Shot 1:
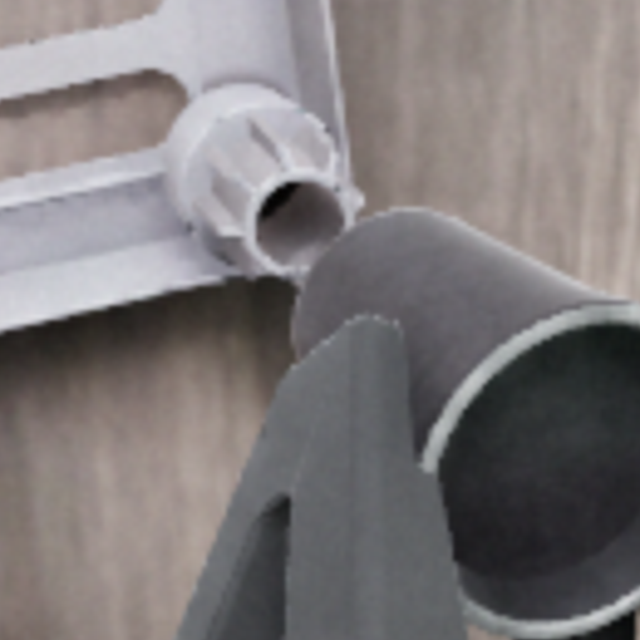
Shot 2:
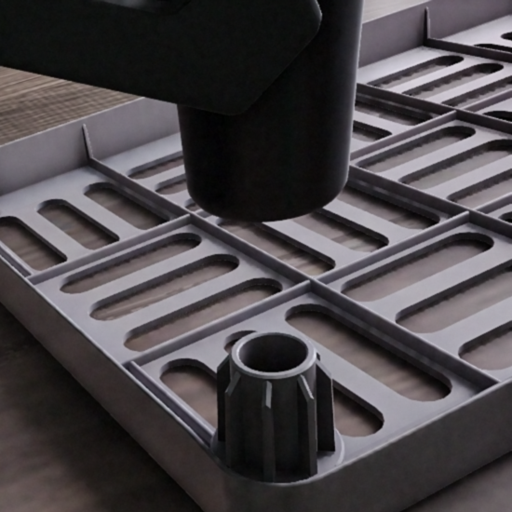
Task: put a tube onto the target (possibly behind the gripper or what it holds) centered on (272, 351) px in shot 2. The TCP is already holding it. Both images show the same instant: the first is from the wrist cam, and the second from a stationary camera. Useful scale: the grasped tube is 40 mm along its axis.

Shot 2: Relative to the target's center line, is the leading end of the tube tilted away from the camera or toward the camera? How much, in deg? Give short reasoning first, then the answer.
Leading end at [265, 187]
10 mm back along its center line: [264, 122]
If it were straight, that would be at [264, 121]
The difference has a component of 1.4 px toward the camera
At about 2.58 px/mm, that's 1.4 / 2.58 = 0.5 mm
Its back end leans asin(0.5 / 10) = 3° that way, so its leading end points away from the camera
=> Away, 3°
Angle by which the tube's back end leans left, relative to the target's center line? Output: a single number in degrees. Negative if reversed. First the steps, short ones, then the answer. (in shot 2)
Leading end at [265, 187]
10 mm back along its center line: [264, 122]
If it were straight, that would be at [264, 121]
The difference has a component of 0.1 px right
At about 7.44 px/mm, that's 0.1 / 7.44 = 0.0 mm
Its back end leans asin(0.0 / 10) = 0° that way
=> 0
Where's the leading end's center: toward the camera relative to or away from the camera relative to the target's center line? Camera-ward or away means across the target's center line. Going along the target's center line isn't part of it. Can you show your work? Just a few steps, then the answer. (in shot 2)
Shot 2: leading end at [265, 187], target at [272, 351]
Shot 1: leading end at [396, 313], target at [301, 225]
Let g be the gap along the axis, d the offset away from shot 2's camera, and s the offset to the right in shot 2
s ≈ -0.6 mm
In shot 2 it looks 24.2 mm out along the axis: 0.81 g + 0.58 d = 24.2
In shot 1 it looks 13.0 mm out along the axis: 0.33 g - 0.9 d - 0.28 s = 13.0
Solving: g = 31.7 mm, d = -2.6 mm
=> Toward
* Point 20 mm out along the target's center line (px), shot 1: [345, 267]
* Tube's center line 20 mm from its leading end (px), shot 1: [476, 385]
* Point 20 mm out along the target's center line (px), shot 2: [270, 248]
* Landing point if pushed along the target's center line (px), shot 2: [269, 361]
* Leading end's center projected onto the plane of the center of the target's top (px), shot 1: [317, 238]
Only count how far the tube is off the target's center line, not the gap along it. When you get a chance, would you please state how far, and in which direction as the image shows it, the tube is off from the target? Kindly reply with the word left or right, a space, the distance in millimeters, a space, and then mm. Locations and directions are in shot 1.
right 2.0 mm
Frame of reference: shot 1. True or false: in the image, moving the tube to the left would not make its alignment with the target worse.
True
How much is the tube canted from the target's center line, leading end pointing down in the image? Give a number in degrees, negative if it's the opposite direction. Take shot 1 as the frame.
-2
